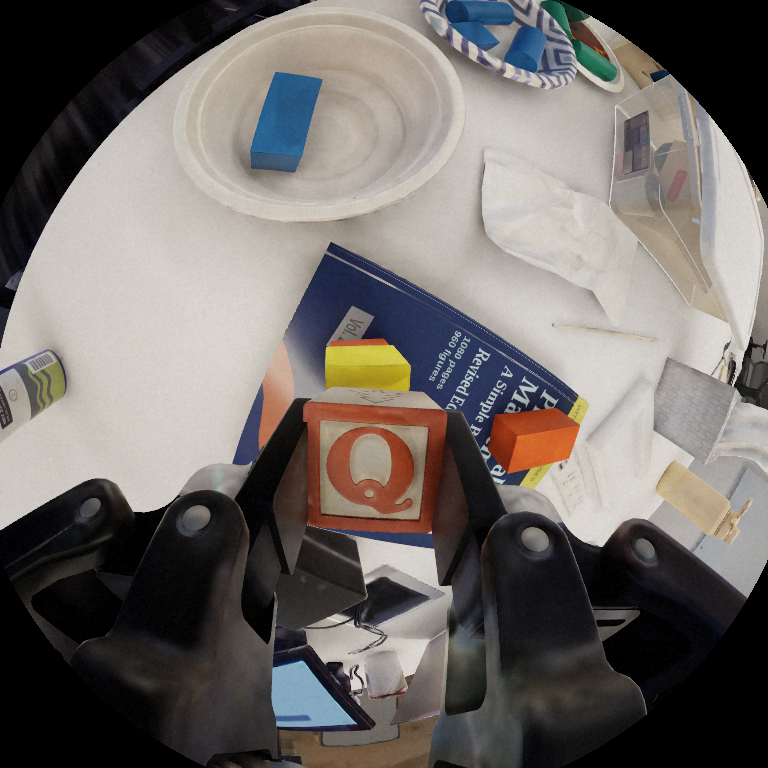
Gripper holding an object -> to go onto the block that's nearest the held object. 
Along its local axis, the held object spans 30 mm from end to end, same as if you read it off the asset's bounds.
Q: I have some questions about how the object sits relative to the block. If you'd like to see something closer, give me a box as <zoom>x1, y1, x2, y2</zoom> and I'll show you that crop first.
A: <zoom>250, 330, 470, 550</zoom>
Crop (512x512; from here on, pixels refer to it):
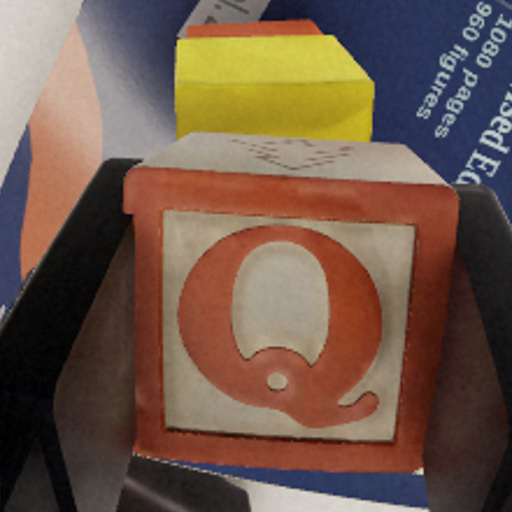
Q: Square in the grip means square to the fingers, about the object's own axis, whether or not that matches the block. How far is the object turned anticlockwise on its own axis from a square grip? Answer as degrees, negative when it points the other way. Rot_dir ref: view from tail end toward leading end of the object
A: +1
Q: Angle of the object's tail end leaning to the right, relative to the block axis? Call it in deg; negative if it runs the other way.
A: -6
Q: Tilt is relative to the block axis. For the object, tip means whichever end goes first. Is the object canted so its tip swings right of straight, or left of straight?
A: Right
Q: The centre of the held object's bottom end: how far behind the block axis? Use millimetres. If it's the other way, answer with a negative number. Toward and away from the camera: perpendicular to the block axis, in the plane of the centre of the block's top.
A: +2.4
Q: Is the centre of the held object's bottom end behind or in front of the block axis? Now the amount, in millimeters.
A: behind, 2.4 mm
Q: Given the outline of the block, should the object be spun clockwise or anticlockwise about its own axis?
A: anticlockwise
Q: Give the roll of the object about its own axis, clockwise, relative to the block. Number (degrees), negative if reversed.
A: +4
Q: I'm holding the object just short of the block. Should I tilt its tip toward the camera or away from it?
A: Toward the camera.
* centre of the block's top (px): (276, 180)
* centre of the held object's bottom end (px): (292, 247)
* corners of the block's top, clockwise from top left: (173, 87), (376, 80), (364, 257), (184, 270)
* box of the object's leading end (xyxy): [180, 130, 412, 353]
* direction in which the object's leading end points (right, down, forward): [-0.01, -0.09, 1.00]
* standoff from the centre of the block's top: 15.8 mm
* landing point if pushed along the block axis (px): (275, 194)
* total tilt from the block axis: 19°
